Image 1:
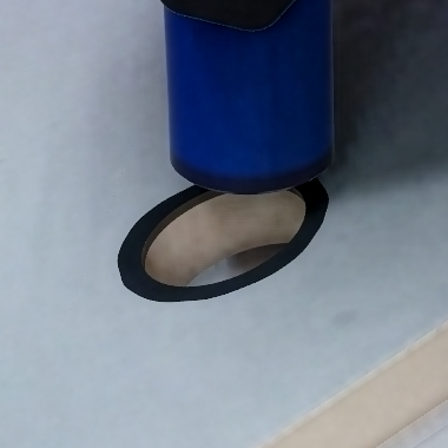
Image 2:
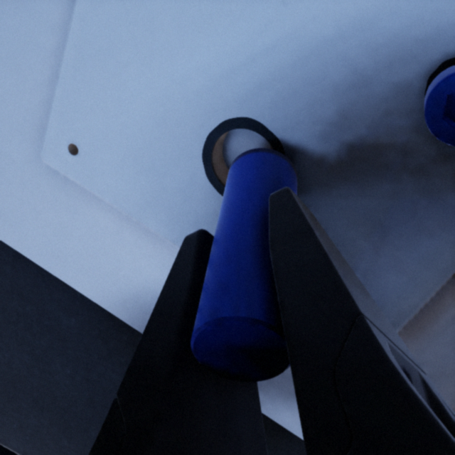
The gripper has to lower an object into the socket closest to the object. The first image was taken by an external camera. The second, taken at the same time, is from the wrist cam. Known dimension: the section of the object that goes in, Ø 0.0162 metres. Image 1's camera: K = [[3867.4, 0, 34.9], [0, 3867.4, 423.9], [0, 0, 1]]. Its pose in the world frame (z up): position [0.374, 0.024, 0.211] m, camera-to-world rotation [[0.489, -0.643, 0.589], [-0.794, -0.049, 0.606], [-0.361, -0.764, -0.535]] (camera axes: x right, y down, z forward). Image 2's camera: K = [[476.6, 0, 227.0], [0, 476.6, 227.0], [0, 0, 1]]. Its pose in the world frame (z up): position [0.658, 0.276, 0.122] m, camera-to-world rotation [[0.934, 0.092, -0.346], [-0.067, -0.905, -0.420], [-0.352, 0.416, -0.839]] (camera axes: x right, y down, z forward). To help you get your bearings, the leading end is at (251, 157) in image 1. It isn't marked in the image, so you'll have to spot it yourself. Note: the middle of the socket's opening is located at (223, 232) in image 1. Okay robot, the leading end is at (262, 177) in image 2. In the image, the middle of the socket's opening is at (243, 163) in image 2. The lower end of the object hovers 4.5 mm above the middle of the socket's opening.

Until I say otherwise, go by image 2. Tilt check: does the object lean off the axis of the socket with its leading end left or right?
Left

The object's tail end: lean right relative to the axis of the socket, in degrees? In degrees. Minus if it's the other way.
13

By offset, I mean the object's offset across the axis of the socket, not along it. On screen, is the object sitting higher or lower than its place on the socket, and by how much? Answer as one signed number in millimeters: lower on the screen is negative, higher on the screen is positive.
-1 mm

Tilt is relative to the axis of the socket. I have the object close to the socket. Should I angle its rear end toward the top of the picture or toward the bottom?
Top

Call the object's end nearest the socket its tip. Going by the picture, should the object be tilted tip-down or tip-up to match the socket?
tip-down

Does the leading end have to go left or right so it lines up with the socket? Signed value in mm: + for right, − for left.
-6
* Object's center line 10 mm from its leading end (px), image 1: (249, 66)
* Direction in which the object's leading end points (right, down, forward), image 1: [0.06, 0.85, 0.53]
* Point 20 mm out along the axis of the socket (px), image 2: (212, 191)
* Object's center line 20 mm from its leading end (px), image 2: (255, 230)
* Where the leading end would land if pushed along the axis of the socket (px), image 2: (267, 171)
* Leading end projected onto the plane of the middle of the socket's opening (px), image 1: (266, 194)

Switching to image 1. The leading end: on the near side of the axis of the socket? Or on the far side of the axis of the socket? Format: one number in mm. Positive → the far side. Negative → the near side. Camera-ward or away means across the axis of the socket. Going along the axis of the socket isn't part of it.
4

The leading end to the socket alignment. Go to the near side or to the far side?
Near side
